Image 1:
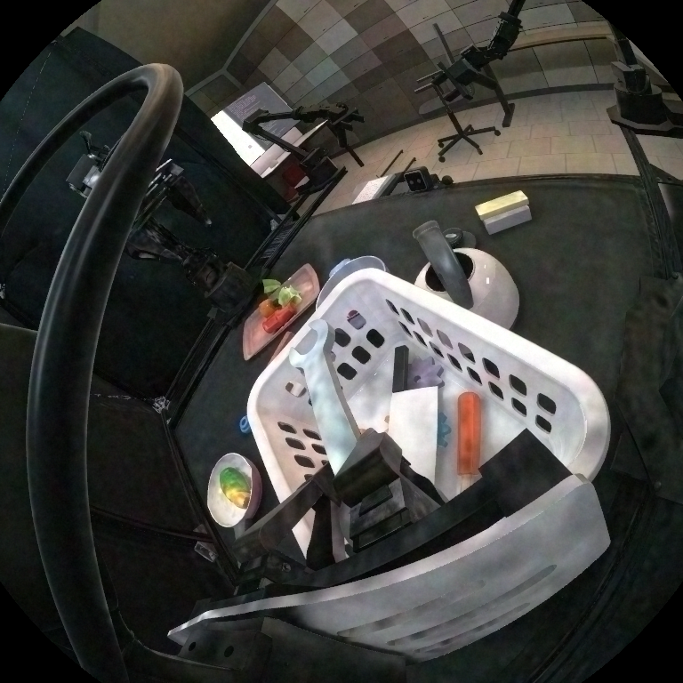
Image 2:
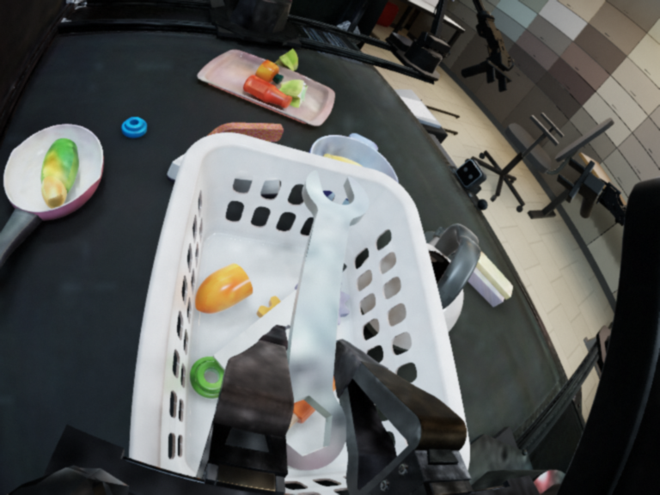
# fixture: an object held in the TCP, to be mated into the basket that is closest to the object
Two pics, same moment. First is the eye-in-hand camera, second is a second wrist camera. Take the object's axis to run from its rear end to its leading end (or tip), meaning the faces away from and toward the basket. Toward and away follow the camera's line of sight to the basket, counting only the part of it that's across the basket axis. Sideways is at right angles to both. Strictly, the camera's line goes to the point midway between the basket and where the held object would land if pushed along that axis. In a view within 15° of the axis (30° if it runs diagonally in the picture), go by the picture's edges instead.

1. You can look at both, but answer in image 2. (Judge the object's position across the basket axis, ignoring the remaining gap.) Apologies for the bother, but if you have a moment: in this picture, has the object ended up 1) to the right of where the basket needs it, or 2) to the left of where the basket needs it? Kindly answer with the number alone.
2
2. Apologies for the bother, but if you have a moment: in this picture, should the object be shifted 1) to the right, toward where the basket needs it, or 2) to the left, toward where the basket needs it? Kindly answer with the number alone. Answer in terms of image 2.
1
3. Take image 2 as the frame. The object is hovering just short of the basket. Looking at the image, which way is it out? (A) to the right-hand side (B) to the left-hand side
B
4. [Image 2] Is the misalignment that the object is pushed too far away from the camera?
No
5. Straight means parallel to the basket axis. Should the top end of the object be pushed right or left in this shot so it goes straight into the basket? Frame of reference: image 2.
Right.
